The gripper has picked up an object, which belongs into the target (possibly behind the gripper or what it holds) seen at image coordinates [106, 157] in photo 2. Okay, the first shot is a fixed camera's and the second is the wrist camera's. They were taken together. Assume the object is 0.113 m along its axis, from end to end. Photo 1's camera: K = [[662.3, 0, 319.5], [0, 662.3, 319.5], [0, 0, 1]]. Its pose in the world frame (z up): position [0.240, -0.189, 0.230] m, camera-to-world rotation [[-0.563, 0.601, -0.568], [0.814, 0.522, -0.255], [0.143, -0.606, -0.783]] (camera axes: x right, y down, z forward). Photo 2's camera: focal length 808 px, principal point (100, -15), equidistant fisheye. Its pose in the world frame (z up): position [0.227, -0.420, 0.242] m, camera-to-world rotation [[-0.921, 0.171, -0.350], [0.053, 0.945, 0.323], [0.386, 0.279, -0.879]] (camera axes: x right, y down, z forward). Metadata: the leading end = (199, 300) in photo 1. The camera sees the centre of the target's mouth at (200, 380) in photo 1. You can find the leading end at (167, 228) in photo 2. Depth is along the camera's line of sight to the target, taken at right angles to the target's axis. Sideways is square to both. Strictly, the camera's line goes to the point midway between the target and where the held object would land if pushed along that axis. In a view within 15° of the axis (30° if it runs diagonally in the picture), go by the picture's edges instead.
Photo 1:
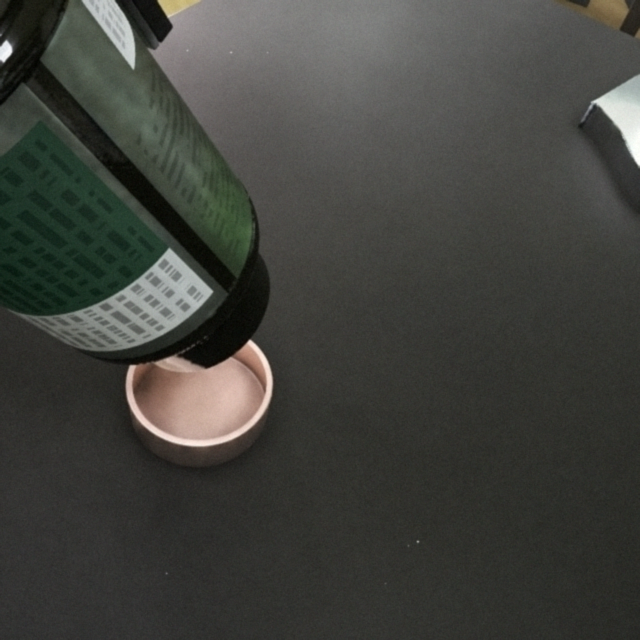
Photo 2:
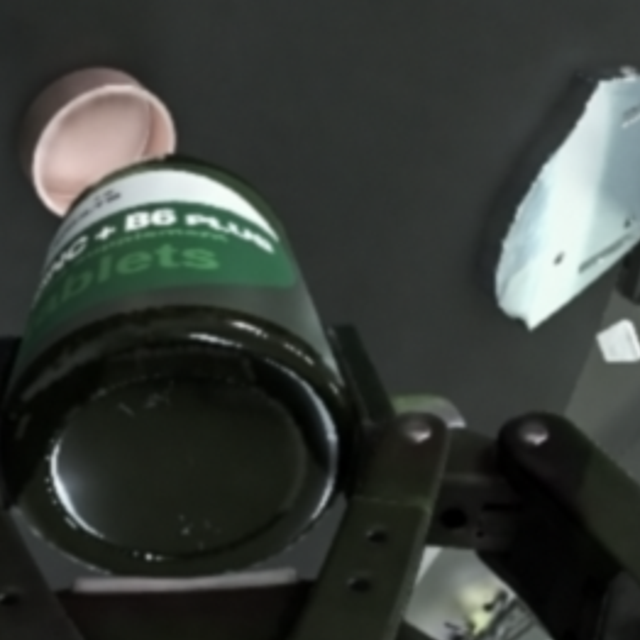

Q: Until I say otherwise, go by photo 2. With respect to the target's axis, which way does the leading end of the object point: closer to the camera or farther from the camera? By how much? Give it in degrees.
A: Farther, 25 deg
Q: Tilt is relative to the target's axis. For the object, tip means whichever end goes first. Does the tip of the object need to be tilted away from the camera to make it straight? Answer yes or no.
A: no
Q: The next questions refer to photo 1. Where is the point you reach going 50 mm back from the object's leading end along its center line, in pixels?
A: (106, 214)
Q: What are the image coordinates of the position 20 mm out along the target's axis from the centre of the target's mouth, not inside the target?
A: (200, 349)
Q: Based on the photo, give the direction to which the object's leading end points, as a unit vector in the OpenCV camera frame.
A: [0.30, 0.40, 0.87]
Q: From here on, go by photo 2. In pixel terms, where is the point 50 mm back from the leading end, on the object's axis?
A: (170, 307)
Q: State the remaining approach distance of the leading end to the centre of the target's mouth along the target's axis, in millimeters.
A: 47 mm
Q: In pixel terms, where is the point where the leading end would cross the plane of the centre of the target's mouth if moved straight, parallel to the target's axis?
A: (105, 156)
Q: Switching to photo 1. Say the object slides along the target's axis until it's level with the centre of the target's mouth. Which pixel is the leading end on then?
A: (199, 381)
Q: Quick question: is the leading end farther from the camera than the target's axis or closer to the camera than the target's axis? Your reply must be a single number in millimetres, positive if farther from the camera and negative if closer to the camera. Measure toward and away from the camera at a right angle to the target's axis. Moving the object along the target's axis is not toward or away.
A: 0
